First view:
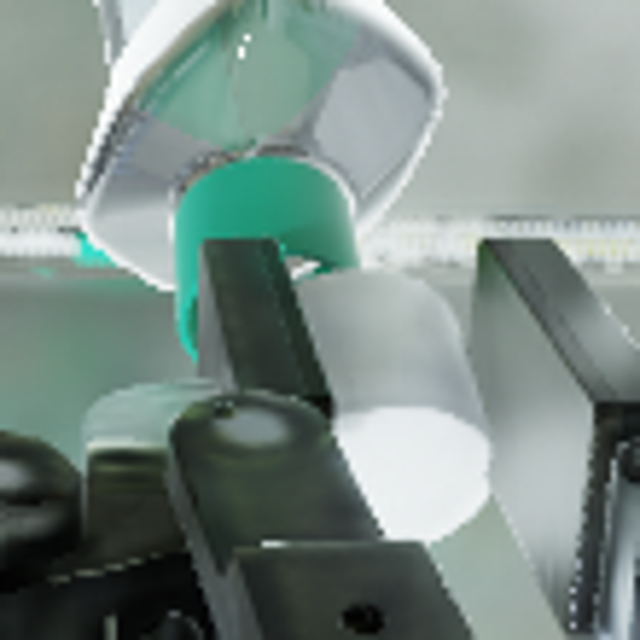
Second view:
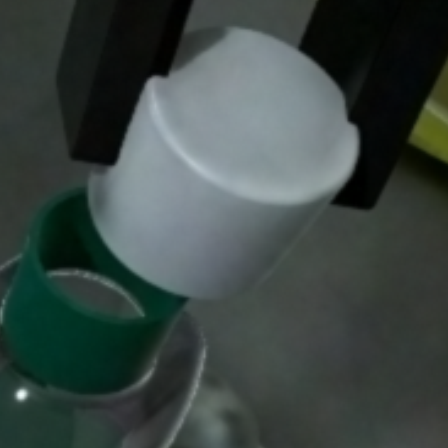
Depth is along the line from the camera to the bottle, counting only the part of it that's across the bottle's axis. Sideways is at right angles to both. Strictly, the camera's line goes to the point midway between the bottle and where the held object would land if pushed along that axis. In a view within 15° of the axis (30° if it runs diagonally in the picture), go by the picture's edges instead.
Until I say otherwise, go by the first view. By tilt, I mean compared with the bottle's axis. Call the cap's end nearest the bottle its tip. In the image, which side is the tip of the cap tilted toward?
Left
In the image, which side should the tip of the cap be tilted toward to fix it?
Right
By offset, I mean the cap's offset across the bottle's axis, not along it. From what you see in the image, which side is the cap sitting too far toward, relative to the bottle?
The right
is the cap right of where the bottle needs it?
yes
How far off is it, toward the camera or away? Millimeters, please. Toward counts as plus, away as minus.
+0.8 mm
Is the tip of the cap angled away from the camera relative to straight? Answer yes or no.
no
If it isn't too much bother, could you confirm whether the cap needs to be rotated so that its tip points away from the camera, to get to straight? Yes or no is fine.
Yes
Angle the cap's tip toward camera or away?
away
